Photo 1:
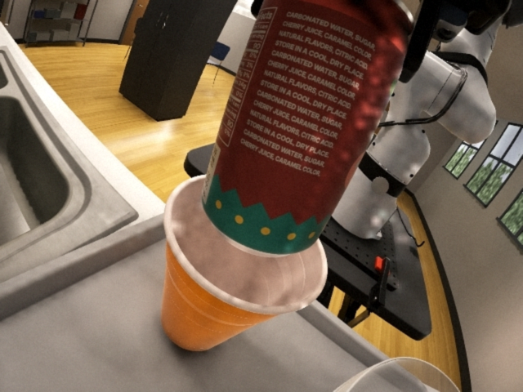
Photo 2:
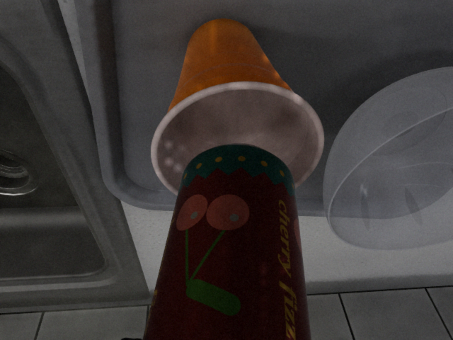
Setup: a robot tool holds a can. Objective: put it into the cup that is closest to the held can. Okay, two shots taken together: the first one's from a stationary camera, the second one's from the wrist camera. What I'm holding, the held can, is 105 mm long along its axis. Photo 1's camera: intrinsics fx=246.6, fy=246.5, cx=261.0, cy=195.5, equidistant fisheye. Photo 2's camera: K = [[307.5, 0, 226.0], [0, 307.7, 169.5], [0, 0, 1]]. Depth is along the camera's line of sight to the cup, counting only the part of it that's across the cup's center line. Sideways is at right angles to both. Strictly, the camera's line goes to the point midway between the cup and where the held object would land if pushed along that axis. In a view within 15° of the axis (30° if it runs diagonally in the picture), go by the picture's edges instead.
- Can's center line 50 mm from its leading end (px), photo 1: (297, 124)
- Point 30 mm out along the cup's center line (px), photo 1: (284, 184)
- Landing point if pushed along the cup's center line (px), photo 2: (236, 165)
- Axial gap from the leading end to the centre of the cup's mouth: 7.3 mm
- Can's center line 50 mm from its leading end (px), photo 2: (232, 262)
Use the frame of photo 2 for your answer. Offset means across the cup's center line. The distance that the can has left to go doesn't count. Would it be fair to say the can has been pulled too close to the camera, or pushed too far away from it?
pushed
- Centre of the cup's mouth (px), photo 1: (254, 229)
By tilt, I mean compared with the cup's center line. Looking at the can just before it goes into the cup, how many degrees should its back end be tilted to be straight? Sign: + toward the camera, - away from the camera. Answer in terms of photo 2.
-3°
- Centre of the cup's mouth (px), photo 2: (238, 159)
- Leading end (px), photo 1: (256, 223)
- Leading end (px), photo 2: (238, 175)
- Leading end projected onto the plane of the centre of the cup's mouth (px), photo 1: (250, 233)
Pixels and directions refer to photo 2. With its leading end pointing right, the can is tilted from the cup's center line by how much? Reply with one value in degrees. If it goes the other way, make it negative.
9
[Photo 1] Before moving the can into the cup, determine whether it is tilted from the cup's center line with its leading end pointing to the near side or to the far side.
Near side
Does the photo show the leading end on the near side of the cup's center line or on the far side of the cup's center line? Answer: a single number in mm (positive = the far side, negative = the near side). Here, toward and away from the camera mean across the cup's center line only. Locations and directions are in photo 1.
-4.4
